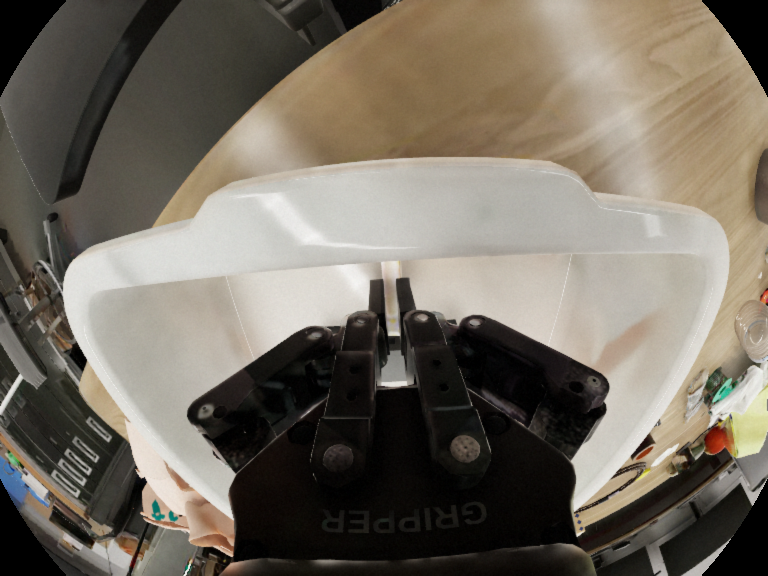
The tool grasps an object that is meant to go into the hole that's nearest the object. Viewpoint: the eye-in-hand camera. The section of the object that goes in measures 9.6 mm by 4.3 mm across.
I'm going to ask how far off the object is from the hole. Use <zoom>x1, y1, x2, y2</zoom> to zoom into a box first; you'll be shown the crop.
<zoom>340, 270, 440, 370</zoom>
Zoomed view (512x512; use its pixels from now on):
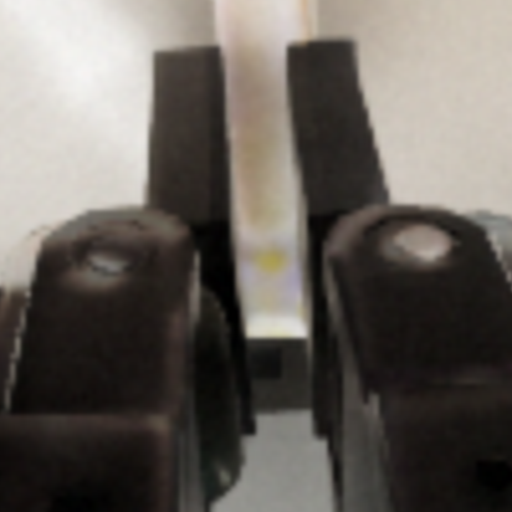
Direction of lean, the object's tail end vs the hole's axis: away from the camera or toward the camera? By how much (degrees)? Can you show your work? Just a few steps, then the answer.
If it were straight, the object would be seen about 53° from end-on
It's seen about 54° from end-on
Its tail end leans 54 - 53 = 1° away from the camera, so its leading end points toward the camera
So: 1° away
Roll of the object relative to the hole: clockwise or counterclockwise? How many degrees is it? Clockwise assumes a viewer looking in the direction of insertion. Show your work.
Across its leading end, its midline runs from (243, 326) to (329, 331)
Matched to the hole, that would run from (243, 331) to (330, 326)
So it's rolled about 11° clockwise
So: 11° clockwise
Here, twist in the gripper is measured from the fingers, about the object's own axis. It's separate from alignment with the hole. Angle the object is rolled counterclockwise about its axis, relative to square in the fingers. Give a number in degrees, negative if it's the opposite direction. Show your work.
Across its leading end, its midline runs from (243, 326) to (329, 331)
Square in the fingers, that would run from (243, 332) to (330, 325)
So it's rolled about 12° clockwise
So: -12
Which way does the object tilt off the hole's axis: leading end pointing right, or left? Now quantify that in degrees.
0°
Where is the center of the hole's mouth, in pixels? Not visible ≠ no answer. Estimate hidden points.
(233, 366)
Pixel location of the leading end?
(286, 329)
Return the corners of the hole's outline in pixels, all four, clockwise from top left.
(185, 353), (281, 348), (282, 379), (183, 384)
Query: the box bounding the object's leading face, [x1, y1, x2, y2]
[239, 315, 332, 343]
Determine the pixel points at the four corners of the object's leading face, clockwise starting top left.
(247, 315), (332, 319), (326, 343), (239, 338)
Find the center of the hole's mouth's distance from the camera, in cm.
16.5 cm
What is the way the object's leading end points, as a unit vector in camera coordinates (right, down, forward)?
[0.08, 0.89, 0.45]
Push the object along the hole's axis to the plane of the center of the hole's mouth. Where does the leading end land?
(288, 350)
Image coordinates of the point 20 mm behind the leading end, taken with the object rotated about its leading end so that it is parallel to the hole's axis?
(274, 172)
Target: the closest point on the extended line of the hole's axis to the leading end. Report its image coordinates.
(230, 344)
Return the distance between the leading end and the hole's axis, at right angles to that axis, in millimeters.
6.4
